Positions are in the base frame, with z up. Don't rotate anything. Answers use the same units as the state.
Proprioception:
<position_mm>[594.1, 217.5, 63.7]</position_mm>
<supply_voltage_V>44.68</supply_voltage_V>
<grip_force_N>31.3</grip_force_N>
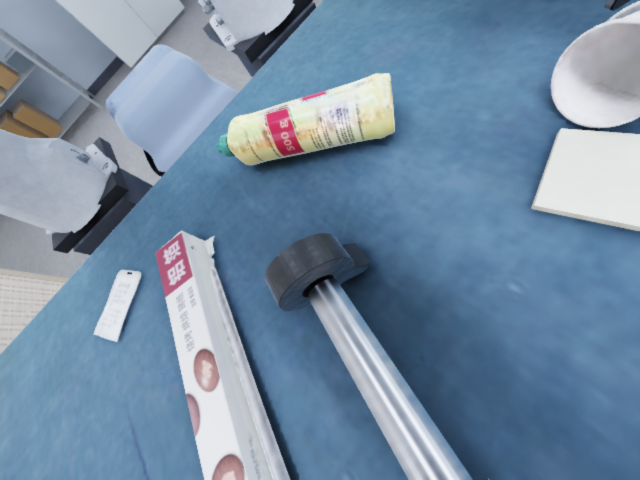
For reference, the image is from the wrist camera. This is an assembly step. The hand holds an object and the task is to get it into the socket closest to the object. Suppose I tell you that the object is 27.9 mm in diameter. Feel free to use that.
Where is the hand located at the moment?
[594.1, 217.5, 63.7]
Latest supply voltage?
44.68 V
